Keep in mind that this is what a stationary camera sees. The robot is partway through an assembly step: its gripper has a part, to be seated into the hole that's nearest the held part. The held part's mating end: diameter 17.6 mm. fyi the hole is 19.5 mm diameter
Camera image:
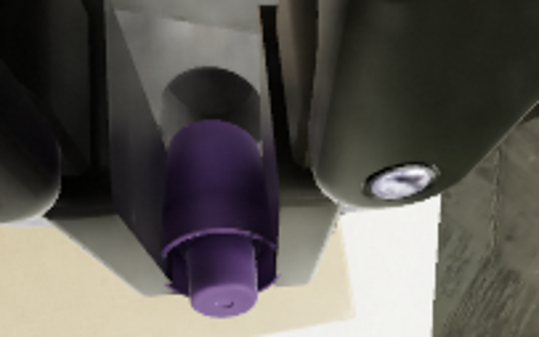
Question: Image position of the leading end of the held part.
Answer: (215,159)

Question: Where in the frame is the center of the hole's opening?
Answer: (214,120)

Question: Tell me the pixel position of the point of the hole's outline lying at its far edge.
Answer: (218,163)

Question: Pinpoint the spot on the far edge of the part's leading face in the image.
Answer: (218,193)

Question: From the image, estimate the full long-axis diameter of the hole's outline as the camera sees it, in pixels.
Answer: 109 px

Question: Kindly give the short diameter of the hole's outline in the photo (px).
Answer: 95 px

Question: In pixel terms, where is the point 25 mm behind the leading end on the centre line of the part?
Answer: (222,280)

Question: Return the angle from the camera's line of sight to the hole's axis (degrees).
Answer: 33°

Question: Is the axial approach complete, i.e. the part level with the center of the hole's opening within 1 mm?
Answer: no

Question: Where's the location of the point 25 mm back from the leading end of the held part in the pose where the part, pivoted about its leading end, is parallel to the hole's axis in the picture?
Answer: (225,275)
